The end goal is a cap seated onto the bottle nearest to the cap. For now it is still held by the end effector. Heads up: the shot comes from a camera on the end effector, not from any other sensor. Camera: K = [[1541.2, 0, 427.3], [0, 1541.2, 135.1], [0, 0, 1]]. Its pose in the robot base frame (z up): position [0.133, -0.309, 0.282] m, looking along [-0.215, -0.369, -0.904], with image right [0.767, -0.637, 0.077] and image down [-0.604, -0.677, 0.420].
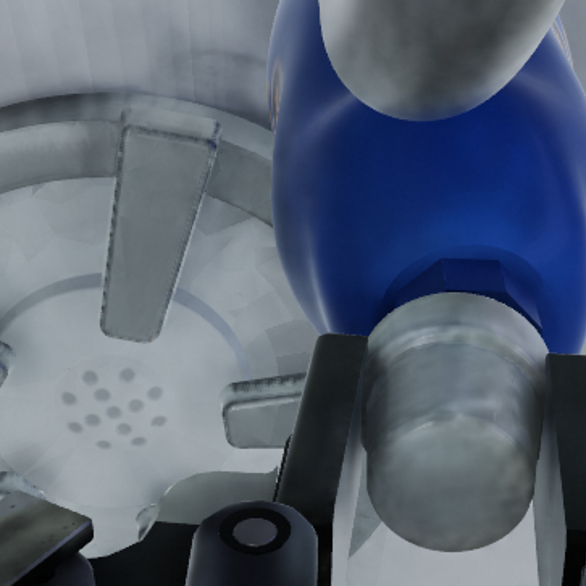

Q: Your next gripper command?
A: Tilt the cap's tail end 6.2 degrees right, pivoting on its leading end. Shift the cap 2.3 mm right. Then slide it straight on.
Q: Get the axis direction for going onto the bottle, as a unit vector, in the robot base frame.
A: [0.00, 0.00, -1.00]
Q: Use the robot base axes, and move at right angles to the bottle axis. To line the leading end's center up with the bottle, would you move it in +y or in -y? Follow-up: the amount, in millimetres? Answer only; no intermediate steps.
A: 1.4 mm -y
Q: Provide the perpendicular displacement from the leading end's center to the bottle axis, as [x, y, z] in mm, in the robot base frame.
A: [1.8, -1.4, 0.0]
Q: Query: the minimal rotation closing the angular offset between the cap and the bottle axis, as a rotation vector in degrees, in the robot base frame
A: [5, 4, 0]
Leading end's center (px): [455, 375]
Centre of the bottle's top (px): [469, 351]
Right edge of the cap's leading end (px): [552, 364]
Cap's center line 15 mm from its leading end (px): [453, 444]
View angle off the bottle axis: 33.4 degrees
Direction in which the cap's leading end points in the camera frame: [0.03, -0.41, 0.91]
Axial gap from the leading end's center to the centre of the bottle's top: 5.3 mm
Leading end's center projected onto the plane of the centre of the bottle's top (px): [451, 352]
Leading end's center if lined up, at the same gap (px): [473, 374]
